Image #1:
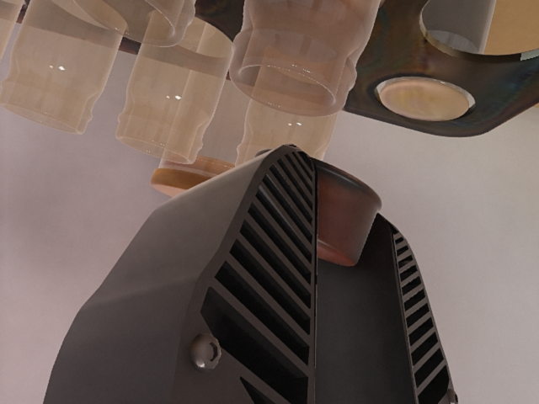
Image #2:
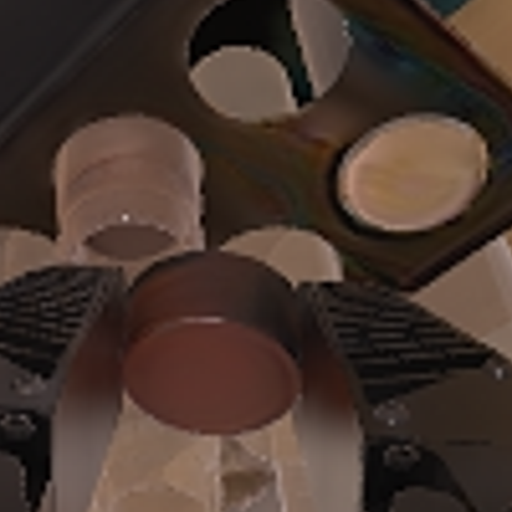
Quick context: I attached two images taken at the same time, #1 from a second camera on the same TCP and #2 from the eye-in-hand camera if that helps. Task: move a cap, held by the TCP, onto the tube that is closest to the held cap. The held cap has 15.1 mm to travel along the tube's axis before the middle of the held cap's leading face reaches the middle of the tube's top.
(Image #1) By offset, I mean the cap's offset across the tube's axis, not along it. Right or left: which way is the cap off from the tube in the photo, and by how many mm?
Right, 12.2 mm

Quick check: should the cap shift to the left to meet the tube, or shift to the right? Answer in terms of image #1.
It should shift to the left.

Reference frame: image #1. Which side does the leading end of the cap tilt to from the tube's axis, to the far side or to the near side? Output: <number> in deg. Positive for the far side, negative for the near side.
3

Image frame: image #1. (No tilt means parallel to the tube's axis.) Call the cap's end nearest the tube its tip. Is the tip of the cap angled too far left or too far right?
Too far right

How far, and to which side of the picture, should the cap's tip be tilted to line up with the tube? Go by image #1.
7° to the left

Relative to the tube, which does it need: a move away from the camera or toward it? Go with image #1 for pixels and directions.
toward

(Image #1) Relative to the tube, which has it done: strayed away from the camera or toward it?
away
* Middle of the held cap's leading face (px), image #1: (317, 181)
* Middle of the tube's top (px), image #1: (285, 93)
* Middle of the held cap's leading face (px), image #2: (213, 312)
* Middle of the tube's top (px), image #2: (131, 268)
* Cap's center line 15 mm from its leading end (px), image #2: (209, 382)
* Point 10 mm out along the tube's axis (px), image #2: (132, 307)
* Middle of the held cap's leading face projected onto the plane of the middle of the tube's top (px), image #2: (206, 253)
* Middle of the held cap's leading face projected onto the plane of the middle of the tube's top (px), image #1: (334, 119)
